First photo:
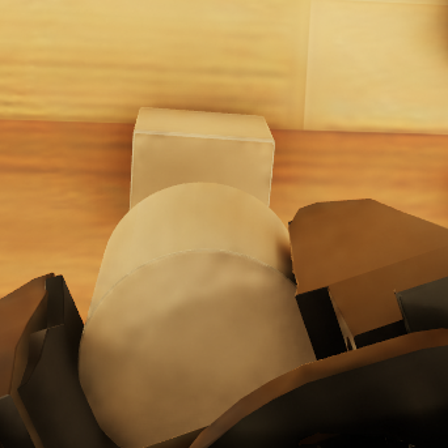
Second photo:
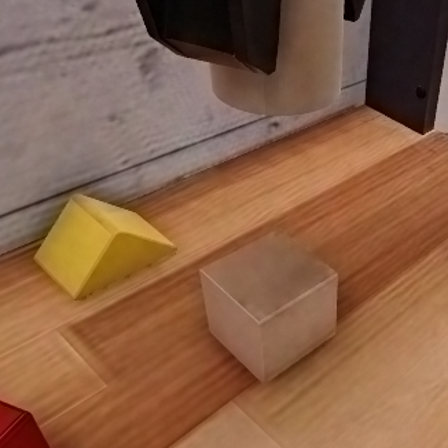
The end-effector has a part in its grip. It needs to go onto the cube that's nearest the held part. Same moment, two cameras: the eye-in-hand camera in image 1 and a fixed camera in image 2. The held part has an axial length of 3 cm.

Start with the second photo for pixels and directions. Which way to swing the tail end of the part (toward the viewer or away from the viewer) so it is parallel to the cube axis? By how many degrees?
1° toward
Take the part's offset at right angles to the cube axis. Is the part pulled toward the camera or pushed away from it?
pulled
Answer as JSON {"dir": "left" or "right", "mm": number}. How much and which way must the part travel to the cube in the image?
{"dir": "left", "mm": 4}
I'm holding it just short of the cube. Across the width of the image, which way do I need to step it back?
To the left.
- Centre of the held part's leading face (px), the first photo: (201, 276)
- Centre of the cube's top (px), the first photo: (200, 202)
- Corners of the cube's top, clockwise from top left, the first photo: (132, 129), (276, 140), (264, 270), (125, 263)
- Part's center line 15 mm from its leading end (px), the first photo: (202, 316)
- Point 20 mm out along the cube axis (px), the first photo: (202, 230)
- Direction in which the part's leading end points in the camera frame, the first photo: [-0.10, -0.30, 0.95]
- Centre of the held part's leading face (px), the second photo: (277, 87)
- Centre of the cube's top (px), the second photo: (269, 270)
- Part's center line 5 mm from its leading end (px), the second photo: (277, 66)
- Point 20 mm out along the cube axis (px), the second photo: (266, 217)
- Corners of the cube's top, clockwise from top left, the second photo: (197, 267), (278, 226), (339, 272), (258, 322)
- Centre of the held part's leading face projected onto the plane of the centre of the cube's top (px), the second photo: (284, 277)
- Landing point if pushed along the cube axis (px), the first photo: (196, 176)
